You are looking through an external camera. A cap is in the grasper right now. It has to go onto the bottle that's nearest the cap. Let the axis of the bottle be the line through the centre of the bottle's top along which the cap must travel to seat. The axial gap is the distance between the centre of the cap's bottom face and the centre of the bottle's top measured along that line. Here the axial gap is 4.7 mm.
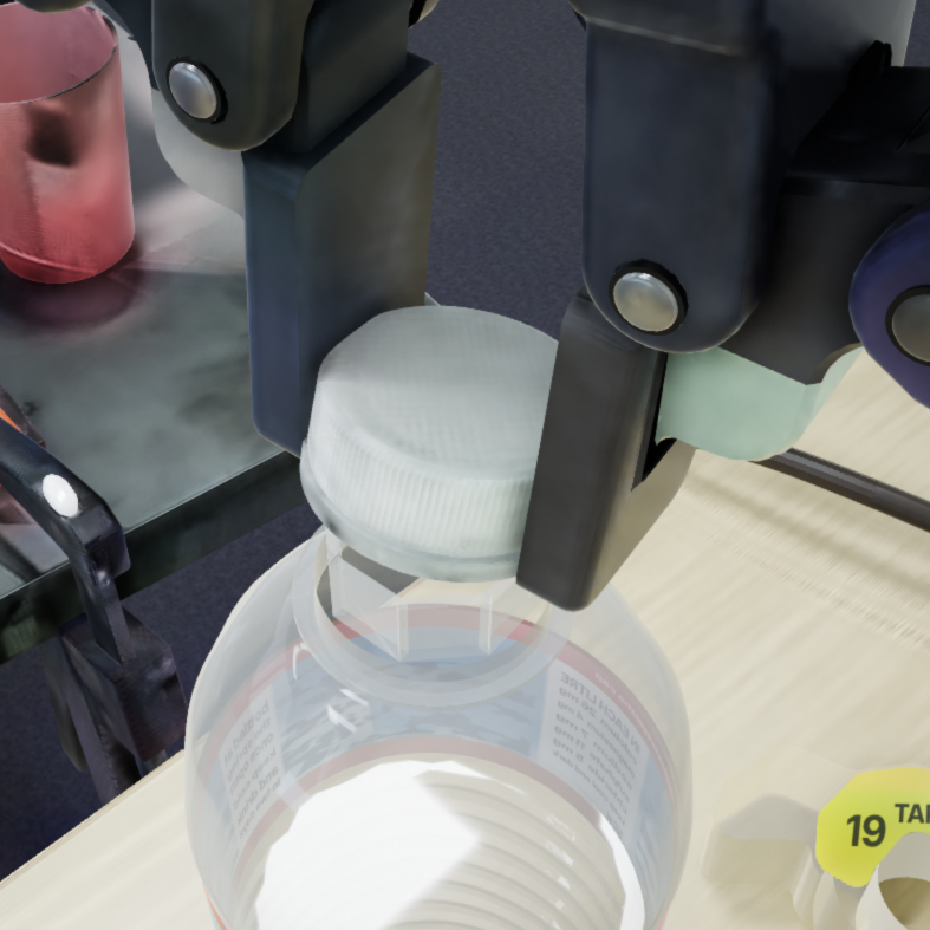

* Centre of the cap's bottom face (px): (442, 481)
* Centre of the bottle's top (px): (432, 521)
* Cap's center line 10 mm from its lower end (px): (459, 403)
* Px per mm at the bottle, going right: 9.8
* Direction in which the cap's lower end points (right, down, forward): [-0.08, 0.74, 0.67]
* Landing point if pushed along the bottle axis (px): (442, 511)
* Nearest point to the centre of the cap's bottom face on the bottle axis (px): (432, 491)
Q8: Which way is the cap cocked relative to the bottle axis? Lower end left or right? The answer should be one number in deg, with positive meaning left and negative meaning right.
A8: 9
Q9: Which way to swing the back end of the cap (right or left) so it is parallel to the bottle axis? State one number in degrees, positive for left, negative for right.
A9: 9
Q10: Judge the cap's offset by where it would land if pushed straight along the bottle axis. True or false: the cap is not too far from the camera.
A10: False
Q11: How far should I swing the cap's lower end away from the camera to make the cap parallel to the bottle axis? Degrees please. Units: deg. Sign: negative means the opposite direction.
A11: 7
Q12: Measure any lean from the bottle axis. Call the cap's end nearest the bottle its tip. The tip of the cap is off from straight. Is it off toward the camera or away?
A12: toward
